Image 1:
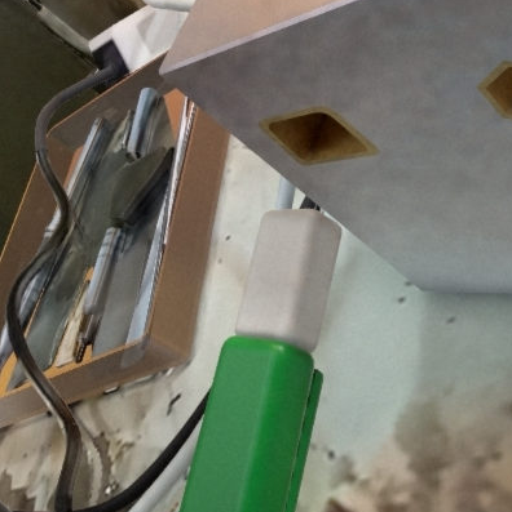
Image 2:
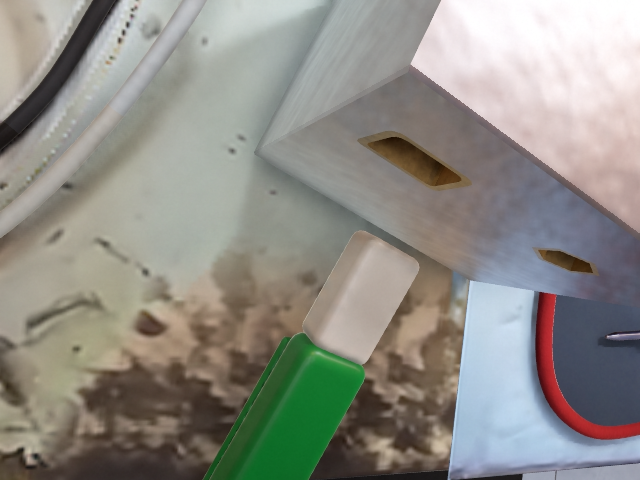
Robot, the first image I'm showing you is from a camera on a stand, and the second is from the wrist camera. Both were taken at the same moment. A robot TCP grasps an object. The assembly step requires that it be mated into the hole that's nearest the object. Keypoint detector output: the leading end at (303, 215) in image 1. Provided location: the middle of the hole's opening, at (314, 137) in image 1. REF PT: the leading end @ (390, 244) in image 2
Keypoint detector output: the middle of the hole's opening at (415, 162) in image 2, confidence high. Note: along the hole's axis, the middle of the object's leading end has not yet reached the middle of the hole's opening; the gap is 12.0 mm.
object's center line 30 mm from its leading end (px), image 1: (249, 448)
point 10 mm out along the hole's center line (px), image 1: (289, 199)
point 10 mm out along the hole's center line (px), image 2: (386, 224)
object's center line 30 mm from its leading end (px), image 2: (288, 423)
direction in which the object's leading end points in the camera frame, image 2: [0.49, -0.87, -0.04]
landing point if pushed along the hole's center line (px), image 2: (423, 172)
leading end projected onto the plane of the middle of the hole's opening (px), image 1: (334, 140)
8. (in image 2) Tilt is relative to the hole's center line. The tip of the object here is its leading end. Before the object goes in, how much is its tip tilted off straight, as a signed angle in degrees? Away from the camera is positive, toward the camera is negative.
-10°
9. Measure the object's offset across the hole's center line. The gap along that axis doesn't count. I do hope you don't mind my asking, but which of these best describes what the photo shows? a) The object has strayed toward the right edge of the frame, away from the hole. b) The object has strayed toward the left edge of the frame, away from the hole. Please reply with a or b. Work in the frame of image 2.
a
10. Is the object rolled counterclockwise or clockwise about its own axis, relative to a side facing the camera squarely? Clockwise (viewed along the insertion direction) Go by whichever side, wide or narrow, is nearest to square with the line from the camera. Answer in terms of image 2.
clockwise
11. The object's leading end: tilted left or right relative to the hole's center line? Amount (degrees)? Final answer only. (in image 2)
right, 5°
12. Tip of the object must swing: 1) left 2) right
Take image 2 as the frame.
1
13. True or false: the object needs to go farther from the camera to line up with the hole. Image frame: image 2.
False
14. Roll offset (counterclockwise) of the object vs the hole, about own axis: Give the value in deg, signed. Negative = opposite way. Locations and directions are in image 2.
-6
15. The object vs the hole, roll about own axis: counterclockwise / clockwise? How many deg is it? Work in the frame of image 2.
clockwise, 6°
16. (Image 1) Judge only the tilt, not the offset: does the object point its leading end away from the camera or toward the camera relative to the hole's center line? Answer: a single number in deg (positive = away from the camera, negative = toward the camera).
-6
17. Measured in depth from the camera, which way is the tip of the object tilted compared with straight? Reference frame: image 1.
Toward the camera
